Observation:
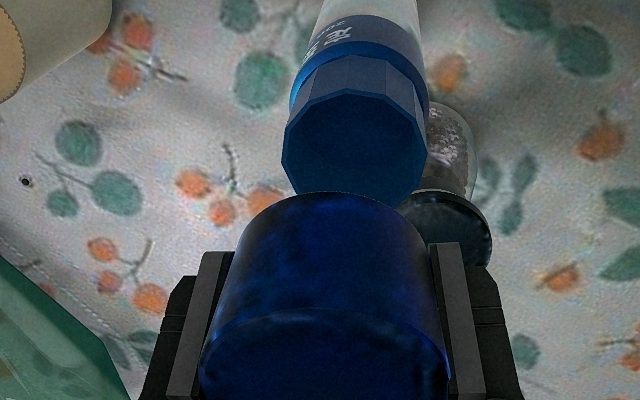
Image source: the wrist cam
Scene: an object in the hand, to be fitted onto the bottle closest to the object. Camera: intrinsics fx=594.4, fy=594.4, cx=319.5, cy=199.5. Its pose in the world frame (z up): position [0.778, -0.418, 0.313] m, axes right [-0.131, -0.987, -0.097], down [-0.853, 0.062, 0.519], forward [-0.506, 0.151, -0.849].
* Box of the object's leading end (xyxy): [236, 190, 428, 326]

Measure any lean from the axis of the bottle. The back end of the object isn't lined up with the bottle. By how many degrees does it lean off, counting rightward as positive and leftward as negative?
+3°

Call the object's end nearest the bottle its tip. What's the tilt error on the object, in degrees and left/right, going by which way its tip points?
3° left
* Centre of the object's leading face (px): (331, 265)

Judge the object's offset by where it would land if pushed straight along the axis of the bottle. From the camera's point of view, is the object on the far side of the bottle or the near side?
The far side

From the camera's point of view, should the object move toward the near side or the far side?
Toward the near side.

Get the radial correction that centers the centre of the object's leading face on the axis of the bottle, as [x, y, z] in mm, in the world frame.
[9.8, -4.4, 0.0]
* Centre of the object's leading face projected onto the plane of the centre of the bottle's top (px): (341, 188)

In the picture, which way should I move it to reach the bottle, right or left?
right

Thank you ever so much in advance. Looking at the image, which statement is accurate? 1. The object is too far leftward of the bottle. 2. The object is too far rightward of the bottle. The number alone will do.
1

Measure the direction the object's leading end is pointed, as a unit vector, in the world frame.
[0.14, 0.02, -0.99]
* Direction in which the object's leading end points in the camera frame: [0.06, -0.63, 0.78]
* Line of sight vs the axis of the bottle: 27 deg

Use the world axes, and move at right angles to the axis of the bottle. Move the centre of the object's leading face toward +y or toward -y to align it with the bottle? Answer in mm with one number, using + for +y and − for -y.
-4.4
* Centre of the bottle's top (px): (353, 158)

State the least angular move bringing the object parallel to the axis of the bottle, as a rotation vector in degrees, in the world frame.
[-1, 8, 0]

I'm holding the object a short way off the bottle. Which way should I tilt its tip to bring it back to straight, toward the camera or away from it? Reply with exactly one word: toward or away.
away

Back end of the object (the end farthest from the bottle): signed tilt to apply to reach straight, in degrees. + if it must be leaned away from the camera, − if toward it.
-7°
